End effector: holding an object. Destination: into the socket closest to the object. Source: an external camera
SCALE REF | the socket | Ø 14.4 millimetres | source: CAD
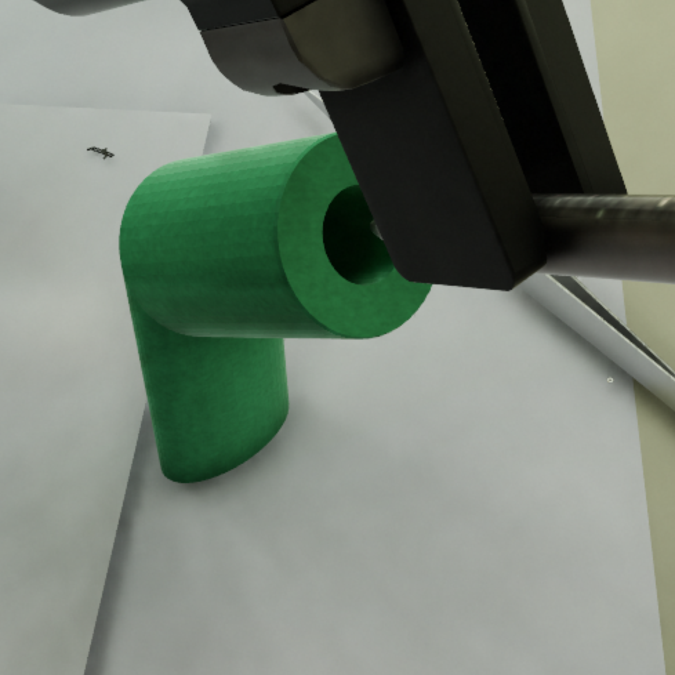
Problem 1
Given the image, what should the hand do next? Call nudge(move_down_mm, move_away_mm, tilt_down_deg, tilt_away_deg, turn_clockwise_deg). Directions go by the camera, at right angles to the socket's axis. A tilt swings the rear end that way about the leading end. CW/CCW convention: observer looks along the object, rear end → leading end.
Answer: nudge(1.1, 5.0, -4, 4, 0)
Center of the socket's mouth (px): [363, 234]
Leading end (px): [373, 226]
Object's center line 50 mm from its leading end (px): [638, 238]
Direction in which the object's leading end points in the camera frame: [-0.63, -0.10, 0.77]
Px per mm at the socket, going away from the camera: 5.6
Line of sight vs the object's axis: 35°
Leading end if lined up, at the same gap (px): [402, 231]
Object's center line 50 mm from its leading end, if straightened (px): [656, 202]
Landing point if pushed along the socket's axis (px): [335, 229]
